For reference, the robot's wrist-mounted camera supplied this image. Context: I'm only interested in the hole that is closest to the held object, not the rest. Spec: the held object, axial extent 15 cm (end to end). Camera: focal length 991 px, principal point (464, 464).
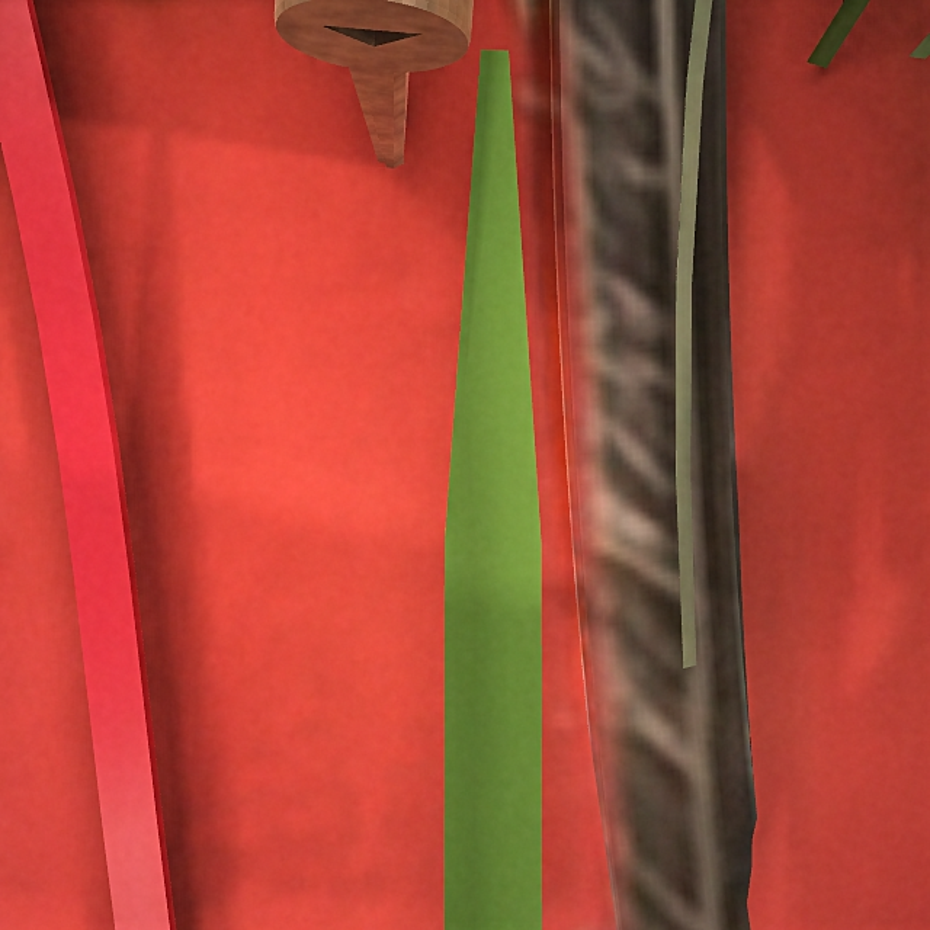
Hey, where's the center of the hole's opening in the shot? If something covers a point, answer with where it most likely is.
(373, 38)

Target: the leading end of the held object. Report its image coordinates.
(494, 51)

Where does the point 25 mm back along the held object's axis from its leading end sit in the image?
(495, 380)

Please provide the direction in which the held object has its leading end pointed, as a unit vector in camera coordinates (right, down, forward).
[0.00, -1.00, -0.05]

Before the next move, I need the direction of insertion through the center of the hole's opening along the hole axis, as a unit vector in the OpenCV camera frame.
[0.07, -1.00, -0.05]

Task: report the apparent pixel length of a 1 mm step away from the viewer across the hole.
4.9

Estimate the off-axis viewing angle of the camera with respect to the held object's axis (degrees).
70

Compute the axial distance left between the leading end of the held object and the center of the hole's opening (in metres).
0.0010

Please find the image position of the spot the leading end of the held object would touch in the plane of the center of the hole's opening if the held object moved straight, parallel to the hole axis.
(495, 38)

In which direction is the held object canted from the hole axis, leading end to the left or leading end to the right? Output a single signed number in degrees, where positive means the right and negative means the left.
-4

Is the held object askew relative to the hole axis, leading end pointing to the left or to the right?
left

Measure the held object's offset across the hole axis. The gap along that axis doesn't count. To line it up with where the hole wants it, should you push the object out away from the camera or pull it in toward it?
Push out
